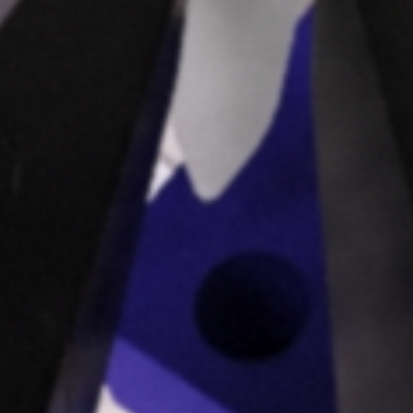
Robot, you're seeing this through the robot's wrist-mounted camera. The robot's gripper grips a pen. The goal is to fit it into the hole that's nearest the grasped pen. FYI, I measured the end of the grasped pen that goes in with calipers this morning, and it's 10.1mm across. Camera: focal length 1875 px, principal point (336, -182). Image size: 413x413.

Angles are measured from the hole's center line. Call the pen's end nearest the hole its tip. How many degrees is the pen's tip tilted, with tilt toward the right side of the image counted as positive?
-12°
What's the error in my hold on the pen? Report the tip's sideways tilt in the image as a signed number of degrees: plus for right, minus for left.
-12°
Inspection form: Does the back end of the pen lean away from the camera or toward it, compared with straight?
The back end leans 6° toward the camera.
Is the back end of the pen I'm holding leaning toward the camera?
Yes.
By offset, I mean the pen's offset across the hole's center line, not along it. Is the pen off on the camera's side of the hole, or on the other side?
the other side
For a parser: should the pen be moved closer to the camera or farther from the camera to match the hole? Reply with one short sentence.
It should be moved closer to the camera.
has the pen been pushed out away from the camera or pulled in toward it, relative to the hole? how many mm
pushed out away from the camera, 8.3 mm
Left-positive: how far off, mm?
1.2 mm
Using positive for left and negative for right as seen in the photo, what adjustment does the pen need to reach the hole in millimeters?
-1.2 mm
